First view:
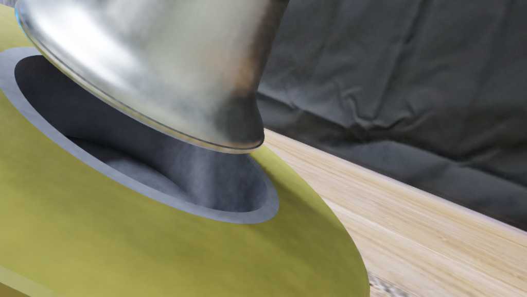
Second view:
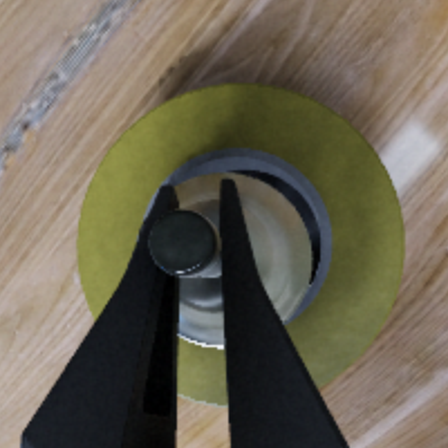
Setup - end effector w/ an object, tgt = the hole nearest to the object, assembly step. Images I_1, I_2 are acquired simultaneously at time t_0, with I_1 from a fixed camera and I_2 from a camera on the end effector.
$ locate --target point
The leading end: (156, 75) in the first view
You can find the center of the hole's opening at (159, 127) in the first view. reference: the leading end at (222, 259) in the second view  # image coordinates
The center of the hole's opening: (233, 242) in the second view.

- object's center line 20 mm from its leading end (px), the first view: (189, 18)
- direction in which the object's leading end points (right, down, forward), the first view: [-0.56, 0.78, 0.29]
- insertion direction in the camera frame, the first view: [-0.55, 0.81, 0.21]
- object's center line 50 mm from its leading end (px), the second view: (212, 256)
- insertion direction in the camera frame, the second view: [0.13, 0.34, 0.93]
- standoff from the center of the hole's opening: 14 mm
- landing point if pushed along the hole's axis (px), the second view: (227, 260)
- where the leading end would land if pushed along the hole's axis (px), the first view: (135, 111)
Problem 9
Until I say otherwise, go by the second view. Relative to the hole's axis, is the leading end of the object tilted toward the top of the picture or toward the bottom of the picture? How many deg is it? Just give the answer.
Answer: 0°
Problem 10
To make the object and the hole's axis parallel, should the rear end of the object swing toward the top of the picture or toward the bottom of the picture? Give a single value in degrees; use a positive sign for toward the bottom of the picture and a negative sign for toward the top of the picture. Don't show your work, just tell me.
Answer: 0
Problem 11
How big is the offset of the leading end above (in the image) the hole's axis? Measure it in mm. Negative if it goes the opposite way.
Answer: -9
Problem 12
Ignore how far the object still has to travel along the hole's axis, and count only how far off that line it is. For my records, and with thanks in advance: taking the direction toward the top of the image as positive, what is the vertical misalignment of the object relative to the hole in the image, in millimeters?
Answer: -9 mm
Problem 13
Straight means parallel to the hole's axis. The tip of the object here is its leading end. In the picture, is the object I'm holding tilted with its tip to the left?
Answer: Yes
